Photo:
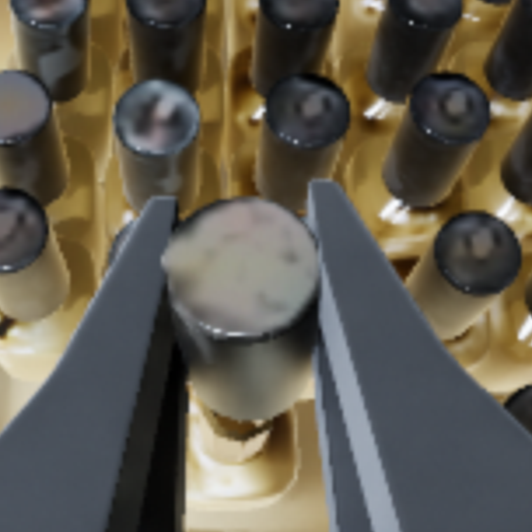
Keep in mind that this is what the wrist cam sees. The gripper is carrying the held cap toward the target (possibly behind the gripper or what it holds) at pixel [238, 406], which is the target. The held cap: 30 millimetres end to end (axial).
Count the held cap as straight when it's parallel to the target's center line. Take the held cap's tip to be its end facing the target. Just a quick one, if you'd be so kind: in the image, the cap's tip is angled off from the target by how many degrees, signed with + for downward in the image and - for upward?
+5°
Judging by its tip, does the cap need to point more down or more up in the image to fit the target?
up
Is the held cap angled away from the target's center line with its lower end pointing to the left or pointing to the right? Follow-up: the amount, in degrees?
Right, 5°
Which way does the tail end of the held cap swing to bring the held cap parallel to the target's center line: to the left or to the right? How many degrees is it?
Right, 5°
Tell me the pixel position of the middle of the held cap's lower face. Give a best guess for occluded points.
(249, 363)
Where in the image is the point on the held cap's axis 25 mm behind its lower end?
(243, 283)
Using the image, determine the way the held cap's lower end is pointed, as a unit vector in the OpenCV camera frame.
[0.00, 0.62, 0.78]
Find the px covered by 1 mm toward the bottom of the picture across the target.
6.2
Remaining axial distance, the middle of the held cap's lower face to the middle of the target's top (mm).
Hard to tell when looking along the axis: roughly 25 to 40 mm. A look from the side would help.
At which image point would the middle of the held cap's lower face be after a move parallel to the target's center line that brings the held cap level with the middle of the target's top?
(238, 405)
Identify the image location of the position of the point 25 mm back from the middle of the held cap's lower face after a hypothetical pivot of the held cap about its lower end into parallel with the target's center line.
(263, 304)
